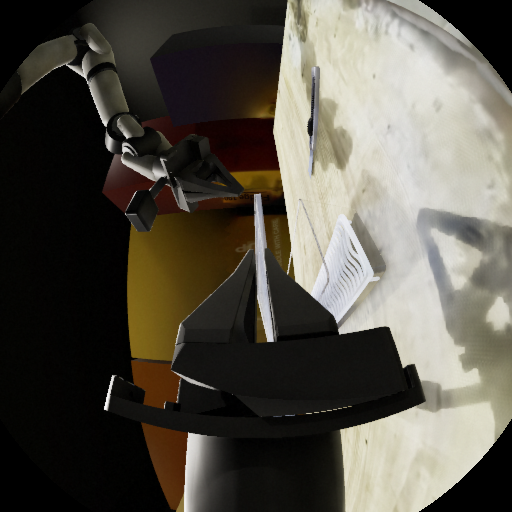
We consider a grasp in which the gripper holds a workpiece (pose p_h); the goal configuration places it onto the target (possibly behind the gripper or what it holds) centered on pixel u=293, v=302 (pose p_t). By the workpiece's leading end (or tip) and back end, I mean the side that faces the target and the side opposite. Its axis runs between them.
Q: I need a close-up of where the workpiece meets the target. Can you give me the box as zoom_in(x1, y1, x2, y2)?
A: zoom_in(180, 130, 470, 420)
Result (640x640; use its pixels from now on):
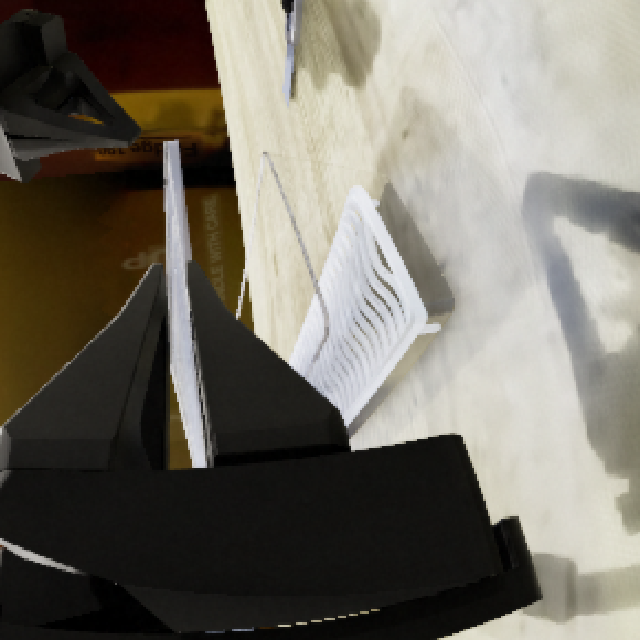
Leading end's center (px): (203, 393)
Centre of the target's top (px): (249, 380)
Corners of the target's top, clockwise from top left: (263, 144), (330, 328), (236, 505), (221, 397)
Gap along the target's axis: 31.5 mm
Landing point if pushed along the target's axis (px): (254, 388)
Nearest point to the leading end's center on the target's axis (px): (200, 385)
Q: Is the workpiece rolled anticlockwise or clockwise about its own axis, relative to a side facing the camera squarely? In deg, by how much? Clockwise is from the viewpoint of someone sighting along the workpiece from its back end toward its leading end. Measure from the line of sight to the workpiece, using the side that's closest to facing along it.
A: Anticlockwise, 25°
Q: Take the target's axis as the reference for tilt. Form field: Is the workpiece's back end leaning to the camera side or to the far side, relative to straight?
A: The back end leans 6° to the far side.
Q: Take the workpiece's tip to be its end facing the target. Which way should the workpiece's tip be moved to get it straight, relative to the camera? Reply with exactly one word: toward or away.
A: away
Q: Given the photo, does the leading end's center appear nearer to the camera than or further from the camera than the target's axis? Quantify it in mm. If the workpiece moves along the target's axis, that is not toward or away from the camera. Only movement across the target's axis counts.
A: Unclear from this view: somewhere between 17.0 mm nearer and 13.0 mm further. A closer look or another angle would help.
